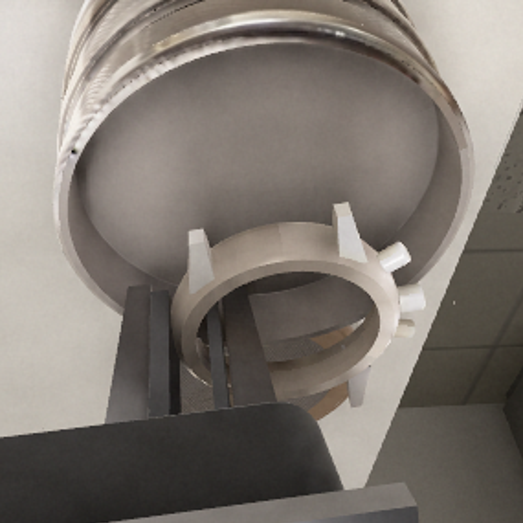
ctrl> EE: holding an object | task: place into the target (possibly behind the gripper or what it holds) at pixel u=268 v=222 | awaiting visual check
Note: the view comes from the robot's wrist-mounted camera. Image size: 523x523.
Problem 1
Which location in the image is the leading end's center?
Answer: [281, 300]

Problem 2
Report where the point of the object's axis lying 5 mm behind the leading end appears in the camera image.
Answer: [285, 320]

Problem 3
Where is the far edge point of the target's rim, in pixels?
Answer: [288, 339]

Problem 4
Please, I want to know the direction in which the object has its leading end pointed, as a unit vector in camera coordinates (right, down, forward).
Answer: [-0.11, -0.72, 0.68]

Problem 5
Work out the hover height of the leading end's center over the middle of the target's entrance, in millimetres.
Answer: 1.7

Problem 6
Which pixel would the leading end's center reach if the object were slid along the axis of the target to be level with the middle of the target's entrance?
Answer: [280, 293]

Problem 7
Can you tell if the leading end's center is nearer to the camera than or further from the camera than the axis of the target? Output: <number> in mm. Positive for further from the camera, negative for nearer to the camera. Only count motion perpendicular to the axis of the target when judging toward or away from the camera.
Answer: 18.1

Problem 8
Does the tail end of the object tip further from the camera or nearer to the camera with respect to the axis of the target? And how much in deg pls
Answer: 2° nearer
